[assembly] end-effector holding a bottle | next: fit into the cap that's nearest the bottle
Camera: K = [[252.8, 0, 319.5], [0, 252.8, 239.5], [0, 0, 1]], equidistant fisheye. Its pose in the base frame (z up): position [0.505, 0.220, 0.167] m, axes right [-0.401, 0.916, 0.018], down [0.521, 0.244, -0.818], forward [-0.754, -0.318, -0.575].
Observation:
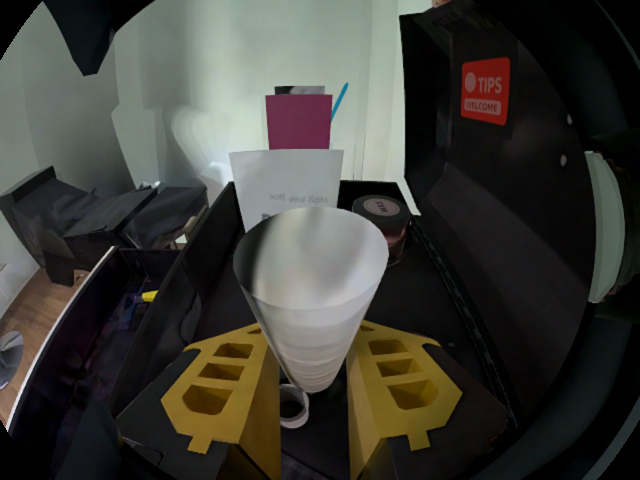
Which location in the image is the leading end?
(310, 380)
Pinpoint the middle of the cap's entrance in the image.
(287, 402)
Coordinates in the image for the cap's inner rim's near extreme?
(289, 418)
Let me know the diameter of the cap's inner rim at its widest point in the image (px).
34
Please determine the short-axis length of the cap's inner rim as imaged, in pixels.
30
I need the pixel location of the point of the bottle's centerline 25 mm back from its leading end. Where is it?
(310, 367)
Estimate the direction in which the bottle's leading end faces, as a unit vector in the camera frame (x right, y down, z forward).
[-0.03, 0.72, 0.70]
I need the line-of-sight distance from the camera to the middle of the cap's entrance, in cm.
14.8 cm
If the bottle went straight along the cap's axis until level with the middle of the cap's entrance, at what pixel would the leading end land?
(311, 383)
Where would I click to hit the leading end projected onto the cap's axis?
(286, 400)
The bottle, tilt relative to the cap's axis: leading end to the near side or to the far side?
far side
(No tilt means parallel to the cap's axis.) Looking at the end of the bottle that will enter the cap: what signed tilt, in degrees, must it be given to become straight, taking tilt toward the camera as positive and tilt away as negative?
9°
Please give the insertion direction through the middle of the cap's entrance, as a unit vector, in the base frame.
[0.00, 0.00, -1.00]
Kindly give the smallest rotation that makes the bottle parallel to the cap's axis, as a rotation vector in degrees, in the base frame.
[4, -8, 0]
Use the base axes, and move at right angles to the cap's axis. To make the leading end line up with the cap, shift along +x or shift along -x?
+x
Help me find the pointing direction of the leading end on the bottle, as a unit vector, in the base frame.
[-0.14, -0.08, -0.99]
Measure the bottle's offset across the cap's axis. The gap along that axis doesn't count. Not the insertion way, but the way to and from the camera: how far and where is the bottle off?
10.4 mm too far from the camera
